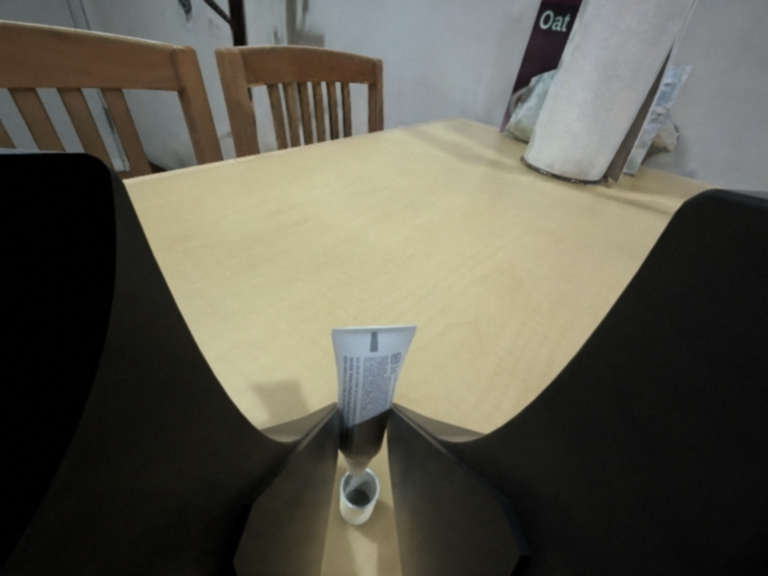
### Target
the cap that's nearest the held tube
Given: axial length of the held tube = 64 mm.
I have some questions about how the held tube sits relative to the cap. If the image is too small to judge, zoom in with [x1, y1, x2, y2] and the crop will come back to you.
[290, 380, 430, 520]
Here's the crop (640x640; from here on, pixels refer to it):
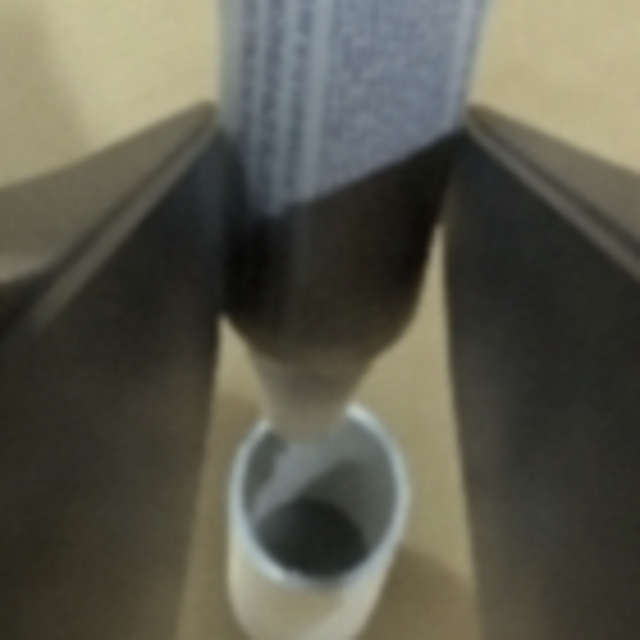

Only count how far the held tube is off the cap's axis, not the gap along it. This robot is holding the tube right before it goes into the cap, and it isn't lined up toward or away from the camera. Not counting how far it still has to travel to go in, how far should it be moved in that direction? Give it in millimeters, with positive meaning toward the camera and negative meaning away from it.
+2 mm

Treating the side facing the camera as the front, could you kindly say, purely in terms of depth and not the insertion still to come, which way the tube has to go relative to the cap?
Toward the front

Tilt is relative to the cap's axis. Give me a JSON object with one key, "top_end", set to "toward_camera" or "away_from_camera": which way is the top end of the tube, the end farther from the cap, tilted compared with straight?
{"top_end": "away_from_camera"}

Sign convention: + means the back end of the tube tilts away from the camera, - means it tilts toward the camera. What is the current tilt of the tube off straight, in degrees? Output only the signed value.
+10

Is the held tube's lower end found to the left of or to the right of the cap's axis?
Left

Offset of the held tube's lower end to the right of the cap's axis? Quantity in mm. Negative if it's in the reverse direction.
-3

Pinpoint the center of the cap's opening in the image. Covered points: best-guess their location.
(320, 489)

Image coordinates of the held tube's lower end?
(304, 408)

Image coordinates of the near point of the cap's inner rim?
(303, 576)

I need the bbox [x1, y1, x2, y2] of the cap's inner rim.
[243, 409, 395, 576]

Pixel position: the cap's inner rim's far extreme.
(335, 410)

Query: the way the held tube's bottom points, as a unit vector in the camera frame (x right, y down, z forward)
[-0.12, 0.88, 0.46]

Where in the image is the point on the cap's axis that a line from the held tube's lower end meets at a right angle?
(330, 443)

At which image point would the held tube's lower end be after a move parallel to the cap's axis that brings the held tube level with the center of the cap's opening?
(295, 456)

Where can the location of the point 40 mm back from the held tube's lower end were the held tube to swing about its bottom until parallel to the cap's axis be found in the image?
(354, 132)
